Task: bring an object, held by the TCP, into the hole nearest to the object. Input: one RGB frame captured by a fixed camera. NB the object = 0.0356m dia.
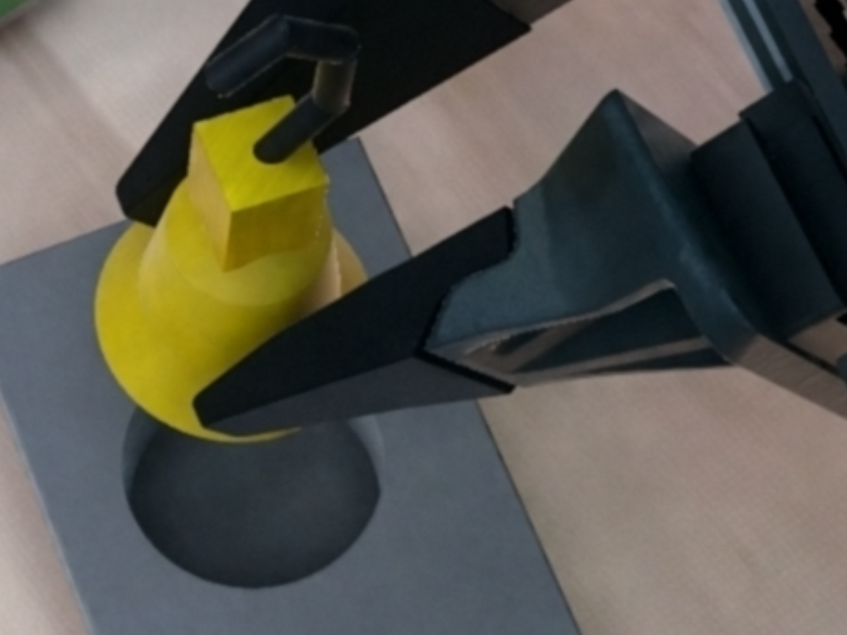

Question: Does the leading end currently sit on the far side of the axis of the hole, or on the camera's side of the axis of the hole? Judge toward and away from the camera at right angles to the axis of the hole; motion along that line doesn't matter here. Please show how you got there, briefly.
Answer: Leading end at (235, 312), hole at (253, 462)
Gap along the axis ≈ 37.8 mm
Pushed straight in, it lands at (241, 414)
Its miss has a component of 48.5 px away from the camera
Scale that way ≈ 6.72 px/mm
Offset = 48.5 / 6.72 = 7.2 mm
=> Far side

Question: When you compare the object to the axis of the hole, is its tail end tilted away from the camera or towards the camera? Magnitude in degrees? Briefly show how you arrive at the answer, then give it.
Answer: If it were straight, the object would be seen about 22° from end-on
It's seen about 25° from end-on
Its tail end leans 25 - 22 = 3° away from the camera, so its leading end points towards the camera
=> 3 deg away

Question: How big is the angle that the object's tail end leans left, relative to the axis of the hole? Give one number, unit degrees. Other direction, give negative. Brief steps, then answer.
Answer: Leading end at (235, 312)
50 mm back along its center line: (266, 122)
If it were straight, that would be at (224, 141)
The difference has a component of 42.4 px right
At about 9.07 px/mm, that's 42.4 / 9.07 = 4.7 mm
Its tail end leans asin(4.7 / 50) = 5° that way, so its leading end points left
=> -5
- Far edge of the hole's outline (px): (245, 339)
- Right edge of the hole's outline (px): (384, 454)
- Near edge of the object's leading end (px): (243, 442)
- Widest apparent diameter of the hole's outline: 263 px
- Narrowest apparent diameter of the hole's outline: 247 px
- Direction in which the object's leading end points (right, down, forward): [-0.10, 0.38, 0.92]
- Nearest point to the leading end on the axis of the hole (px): (247, 365)
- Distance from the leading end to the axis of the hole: 7.3 mm
